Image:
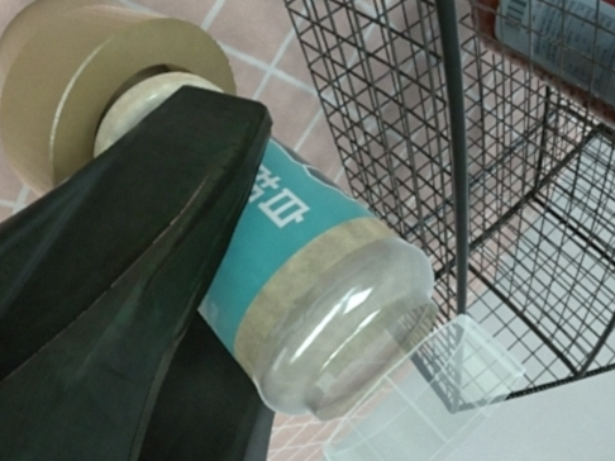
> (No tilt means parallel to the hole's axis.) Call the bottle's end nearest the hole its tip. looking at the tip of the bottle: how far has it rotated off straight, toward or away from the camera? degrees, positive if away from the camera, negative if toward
+5.4°

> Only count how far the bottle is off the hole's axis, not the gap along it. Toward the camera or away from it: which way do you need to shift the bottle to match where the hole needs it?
Away

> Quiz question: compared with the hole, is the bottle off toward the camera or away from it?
Toward it

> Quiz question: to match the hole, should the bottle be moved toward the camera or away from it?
Away from it

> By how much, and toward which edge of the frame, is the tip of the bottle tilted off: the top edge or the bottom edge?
12.5° toward the top edge

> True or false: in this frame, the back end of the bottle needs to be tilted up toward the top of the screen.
True

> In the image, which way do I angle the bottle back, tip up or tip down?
Tip down
